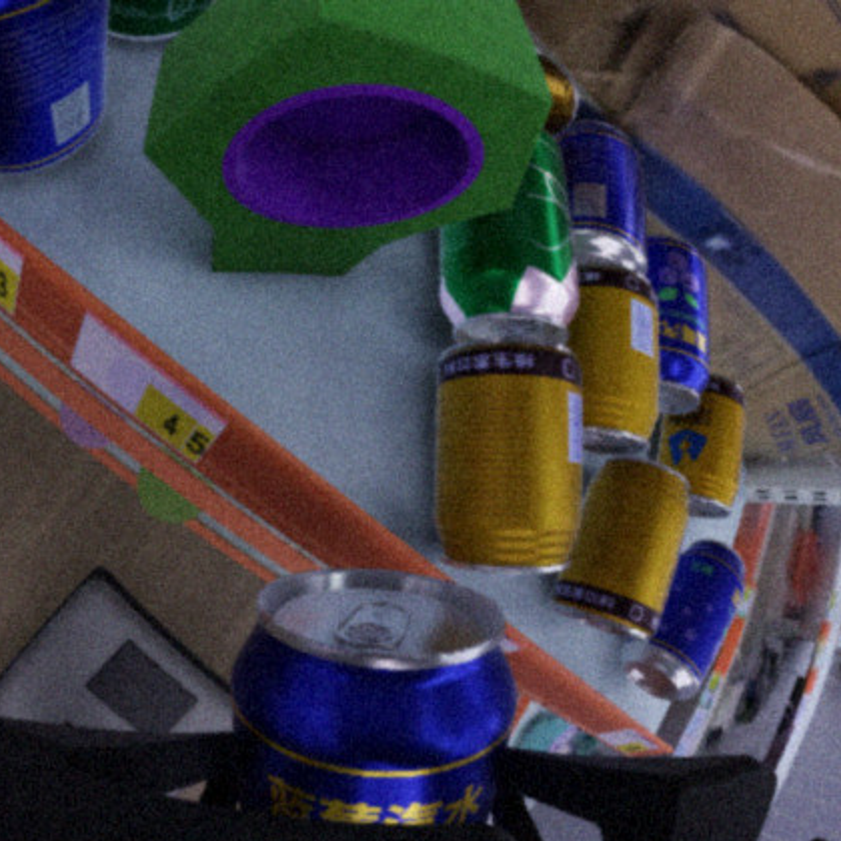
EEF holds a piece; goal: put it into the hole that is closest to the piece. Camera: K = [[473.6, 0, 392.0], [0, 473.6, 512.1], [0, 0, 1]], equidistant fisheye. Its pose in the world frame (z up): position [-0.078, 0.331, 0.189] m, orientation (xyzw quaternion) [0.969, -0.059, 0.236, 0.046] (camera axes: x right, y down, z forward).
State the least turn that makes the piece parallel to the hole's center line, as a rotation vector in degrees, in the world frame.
[-6, 0, 8]
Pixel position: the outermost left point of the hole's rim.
x=239, y=184
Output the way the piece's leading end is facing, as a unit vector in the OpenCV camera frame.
[0.09, -0.99, -0.14]
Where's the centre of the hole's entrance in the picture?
x=353, y=170
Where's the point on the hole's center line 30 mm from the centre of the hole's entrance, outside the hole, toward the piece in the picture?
x=360, y=257
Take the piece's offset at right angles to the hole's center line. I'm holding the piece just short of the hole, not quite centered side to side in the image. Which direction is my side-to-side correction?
Rightward.
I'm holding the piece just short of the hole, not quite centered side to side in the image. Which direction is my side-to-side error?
Leftward.
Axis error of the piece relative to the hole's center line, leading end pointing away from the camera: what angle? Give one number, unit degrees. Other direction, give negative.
-2.4
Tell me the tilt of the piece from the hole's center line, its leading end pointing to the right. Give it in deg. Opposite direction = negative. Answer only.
9.8
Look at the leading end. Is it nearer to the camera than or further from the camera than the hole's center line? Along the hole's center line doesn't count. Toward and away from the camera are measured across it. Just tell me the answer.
nearer
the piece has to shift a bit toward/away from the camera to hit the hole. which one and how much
away, 22.4 mm
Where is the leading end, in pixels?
x=382, y=601
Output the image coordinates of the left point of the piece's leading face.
x=259, y=589
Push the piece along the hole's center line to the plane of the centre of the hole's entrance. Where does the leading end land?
x=345, y=124
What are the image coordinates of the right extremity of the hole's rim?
x=468, y=167
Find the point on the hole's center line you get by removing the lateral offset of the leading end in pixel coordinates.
x=385, y=576
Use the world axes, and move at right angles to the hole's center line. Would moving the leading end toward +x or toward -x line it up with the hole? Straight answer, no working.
+x
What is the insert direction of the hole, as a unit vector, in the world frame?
[0.01, 1.00, 0.00]
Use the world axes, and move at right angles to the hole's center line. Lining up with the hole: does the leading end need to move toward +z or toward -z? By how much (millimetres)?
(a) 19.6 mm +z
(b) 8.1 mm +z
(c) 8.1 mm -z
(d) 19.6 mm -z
d
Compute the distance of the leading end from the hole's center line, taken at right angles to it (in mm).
22.4
